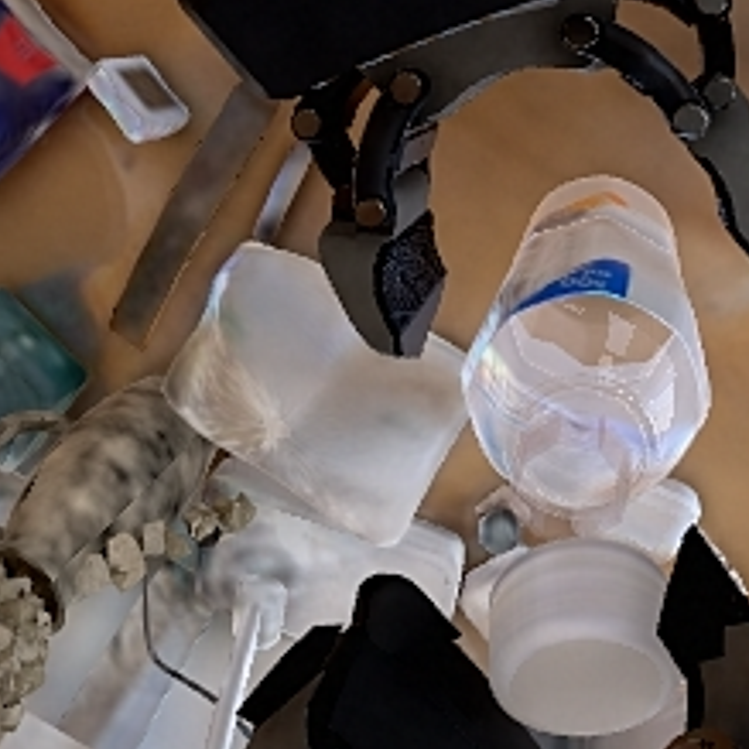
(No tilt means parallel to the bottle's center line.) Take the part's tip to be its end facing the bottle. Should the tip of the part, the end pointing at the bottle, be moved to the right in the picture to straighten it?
Yes
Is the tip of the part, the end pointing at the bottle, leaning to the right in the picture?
No
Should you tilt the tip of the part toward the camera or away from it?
away
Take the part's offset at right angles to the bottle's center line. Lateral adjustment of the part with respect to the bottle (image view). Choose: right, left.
Left
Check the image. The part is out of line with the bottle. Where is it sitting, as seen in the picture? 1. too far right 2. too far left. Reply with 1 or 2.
1
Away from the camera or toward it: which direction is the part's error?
Away from the camera.
